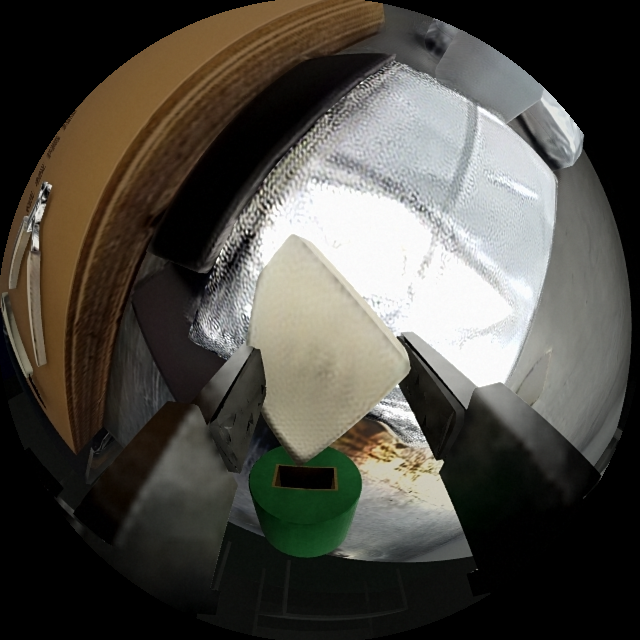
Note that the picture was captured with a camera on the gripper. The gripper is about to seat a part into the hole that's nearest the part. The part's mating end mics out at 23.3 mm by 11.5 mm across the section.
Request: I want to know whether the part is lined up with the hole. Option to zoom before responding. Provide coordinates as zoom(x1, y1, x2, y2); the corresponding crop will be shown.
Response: zoom(130, 200, 440, 510)
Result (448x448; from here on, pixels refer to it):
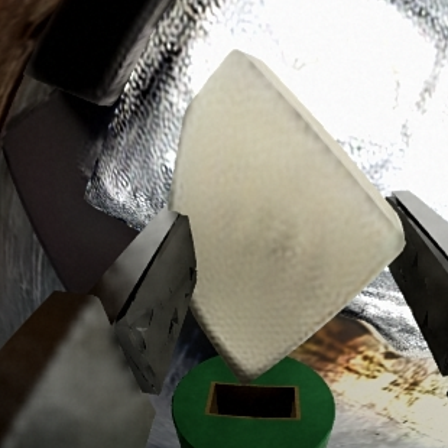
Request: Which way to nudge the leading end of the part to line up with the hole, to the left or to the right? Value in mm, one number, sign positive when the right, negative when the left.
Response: +0.5
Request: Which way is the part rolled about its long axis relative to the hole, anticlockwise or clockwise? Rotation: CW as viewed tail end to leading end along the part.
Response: clockwise
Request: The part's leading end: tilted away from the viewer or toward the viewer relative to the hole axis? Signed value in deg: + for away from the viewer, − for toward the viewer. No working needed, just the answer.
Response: 0
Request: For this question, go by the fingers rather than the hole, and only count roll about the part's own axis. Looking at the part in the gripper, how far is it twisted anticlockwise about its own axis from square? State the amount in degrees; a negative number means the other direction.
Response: -18
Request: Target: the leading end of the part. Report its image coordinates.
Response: (251, 371)
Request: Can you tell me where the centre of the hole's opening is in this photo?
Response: (253, 401)
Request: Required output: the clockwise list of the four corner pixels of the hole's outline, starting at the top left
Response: (215, 383), (294, 387), (296, 418), (208, 413)
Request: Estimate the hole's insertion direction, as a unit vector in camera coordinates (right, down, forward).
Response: [-0.04, 0.98, 0.19]
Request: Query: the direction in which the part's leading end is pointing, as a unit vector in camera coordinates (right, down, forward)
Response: [-0.04, 0.98, 0.18]
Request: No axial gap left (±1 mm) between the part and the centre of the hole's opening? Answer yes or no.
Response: no
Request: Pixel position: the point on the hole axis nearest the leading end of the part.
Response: (253, 371)
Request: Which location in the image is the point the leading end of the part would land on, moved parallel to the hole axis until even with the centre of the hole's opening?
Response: (251, 401)
